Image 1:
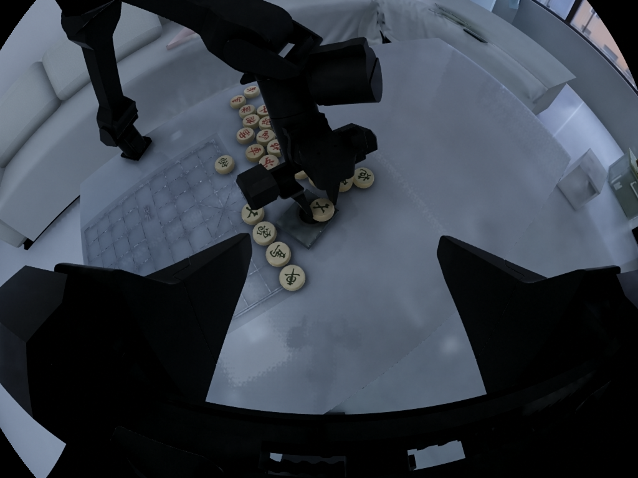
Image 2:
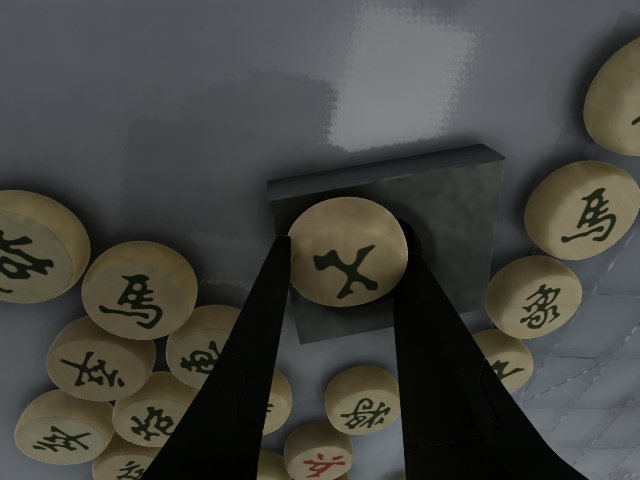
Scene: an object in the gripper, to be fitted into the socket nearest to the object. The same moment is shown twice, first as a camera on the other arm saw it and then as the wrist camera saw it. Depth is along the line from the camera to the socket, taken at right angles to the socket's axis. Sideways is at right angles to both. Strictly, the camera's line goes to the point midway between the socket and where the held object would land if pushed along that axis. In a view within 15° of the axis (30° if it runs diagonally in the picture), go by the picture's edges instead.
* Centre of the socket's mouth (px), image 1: [311, 212]
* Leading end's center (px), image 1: [322, 212]
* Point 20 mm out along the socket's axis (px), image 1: [311, 206]
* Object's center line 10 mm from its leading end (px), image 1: [321, 208]
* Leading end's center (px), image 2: [342, 240]
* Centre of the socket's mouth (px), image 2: [367, 263]
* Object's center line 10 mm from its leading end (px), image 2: [346, 263]
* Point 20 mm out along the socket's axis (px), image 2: [384, 301]
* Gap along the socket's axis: 4.5 mm
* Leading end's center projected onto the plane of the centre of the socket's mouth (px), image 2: [340, 232]
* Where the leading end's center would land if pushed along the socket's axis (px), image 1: [322, 213]

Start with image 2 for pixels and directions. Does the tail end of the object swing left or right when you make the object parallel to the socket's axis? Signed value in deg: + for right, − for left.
+8

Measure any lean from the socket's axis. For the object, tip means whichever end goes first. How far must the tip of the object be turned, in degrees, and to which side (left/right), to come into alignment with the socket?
8 degrees, left

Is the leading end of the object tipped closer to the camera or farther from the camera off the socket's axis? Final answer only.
Closer

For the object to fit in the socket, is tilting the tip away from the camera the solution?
Yes

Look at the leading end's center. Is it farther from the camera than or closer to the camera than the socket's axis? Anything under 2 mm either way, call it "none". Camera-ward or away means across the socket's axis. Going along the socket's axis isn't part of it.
Closer

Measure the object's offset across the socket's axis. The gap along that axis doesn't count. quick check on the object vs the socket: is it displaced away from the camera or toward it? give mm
toward the camera, 15.7 mm

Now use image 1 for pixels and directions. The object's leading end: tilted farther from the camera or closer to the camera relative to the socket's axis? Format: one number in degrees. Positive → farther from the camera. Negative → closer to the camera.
-12

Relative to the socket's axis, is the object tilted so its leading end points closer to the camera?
Yes
